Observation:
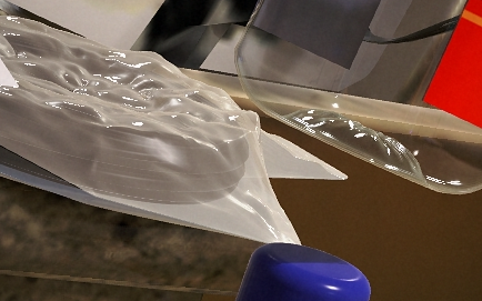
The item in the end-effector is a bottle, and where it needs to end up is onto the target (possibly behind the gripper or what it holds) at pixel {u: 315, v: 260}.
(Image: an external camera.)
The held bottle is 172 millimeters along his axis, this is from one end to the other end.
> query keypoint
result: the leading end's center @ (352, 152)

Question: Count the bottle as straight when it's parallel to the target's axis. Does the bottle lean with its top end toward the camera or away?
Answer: away

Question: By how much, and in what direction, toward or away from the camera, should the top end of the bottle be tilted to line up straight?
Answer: 11° toward the camera

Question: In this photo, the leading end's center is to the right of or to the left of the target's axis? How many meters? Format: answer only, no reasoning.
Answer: 0.000 m
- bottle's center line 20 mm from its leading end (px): (386, 76)
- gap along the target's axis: 0.028 m
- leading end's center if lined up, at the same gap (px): (350, 152)
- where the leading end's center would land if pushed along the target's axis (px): (317, 260)

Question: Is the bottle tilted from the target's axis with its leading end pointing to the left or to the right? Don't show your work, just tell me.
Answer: left

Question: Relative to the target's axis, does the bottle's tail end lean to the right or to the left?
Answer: right
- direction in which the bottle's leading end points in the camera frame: [-0.41, 0.91, 0.05]
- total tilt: 13°
